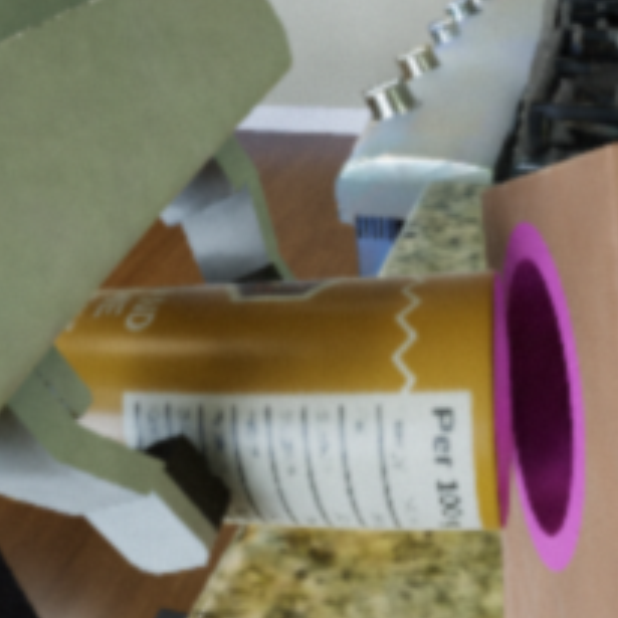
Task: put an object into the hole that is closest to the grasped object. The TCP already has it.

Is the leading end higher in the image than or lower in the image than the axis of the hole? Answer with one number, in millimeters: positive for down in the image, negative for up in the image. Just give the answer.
0

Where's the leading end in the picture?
(503, 399)

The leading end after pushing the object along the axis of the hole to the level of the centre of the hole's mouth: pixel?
(534, 396)

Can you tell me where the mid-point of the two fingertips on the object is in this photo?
(245, 430)

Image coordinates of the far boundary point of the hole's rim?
(509, 400)

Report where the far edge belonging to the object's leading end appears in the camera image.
(510, 400)

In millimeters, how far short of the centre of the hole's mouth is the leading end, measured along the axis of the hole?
6 mm

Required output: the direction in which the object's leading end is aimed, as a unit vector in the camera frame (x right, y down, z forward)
[0.97, -0.07, -0.23]

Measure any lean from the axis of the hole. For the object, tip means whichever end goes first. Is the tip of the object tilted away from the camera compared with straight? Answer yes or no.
no

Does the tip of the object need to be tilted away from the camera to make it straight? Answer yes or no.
yes

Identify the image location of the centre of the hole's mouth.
(534, 397)

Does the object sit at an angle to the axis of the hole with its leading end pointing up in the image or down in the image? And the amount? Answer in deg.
3.8° down

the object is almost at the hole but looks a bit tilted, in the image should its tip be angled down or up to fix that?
its tip should be angled up.

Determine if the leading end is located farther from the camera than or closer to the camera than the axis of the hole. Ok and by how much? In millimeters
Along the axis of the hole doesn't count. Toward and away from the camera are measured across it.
Can't tell exactly from this view: somewhere between 5 mm closer and 7 mm farther. A closer look or another angle would help.
